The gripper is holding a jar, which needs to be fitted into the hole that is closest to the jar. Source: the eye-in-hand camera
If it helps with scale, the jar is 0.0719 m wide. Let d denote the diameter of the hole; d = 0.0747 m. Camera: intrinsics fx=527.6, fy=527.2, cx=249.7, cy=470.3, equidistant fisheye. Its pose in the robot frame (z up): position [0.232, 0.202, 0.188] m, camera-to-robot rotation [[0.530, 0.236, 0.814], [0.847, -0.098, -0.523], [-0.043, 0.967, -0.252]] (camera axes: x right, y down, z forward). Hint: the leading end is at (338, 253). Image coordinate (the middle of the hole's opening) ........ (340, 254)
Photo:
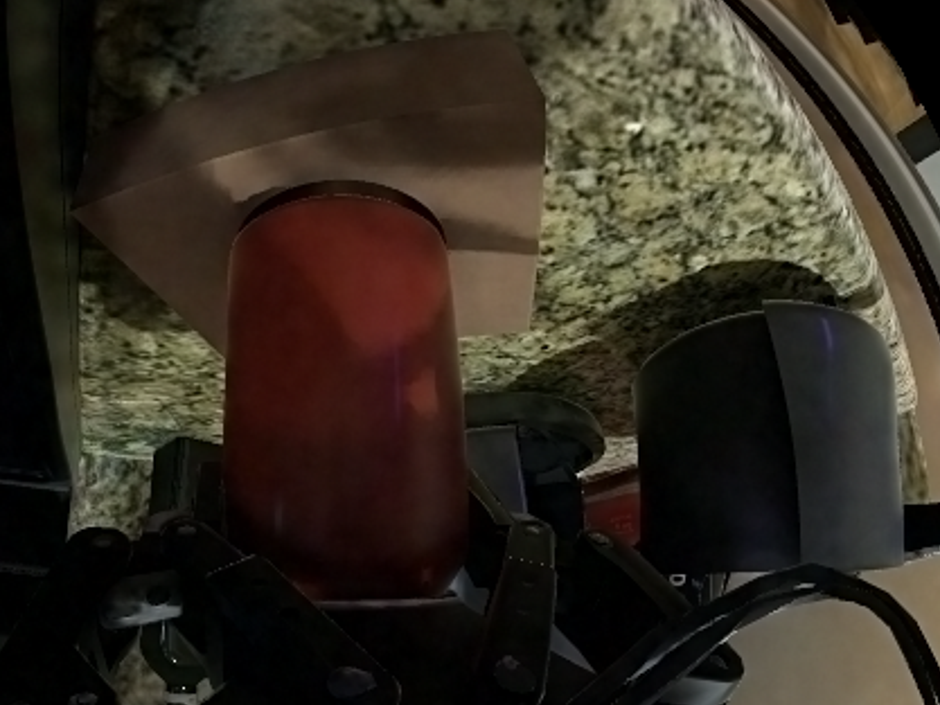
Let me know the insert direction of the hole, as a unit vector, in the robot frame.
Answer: [0.00, 0.00, -1.00]

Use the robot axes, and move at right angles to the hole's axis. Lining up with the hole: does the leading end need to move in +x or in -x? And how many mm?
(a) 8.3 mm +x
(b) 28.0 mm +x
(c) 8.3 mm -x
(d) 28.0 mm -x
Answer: a

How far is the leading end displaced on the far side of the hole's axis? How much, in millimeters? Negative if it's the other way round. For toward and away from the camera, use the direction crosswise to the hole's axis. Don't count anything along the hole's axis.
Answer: -8.6

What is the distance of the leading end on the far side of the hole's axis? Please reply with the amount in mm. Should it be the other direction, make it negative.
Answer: -8.6

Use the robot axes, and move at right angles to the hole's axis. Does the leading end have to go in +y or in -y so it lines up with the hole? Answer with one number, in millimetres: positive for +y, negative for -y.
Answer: -2.4

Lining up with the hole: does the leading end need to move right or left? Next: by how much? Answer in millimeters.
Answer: 0.9 mm right

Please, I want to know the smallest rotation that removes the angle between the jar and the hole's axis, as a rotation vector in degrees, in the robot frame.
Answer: [-2, -6, 0]

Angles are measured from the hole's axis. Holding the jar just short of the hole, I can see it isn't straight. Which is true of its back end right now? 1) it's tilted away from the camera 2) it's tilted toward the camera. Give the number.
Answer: 1

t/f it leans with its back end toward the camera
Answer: false

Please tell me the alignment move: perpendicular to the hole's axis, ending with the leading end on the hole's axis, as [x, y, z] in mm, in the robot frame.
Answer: [8.3, -2.4, 0.0]

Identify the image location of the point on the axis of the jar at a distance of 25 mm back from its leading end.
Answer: (341, 320)

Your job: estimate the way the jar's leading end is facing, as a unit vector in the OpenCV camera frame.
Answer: [0.02, -0.99, 0.14]

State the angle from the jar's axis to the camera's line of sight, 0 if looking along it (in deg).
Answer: 59

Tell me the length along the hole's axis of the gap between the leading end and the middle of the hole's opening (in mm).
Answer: 6.1

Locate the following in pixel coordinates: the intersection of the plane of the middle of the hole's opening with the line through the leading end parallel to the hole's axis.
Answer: (337, 239)
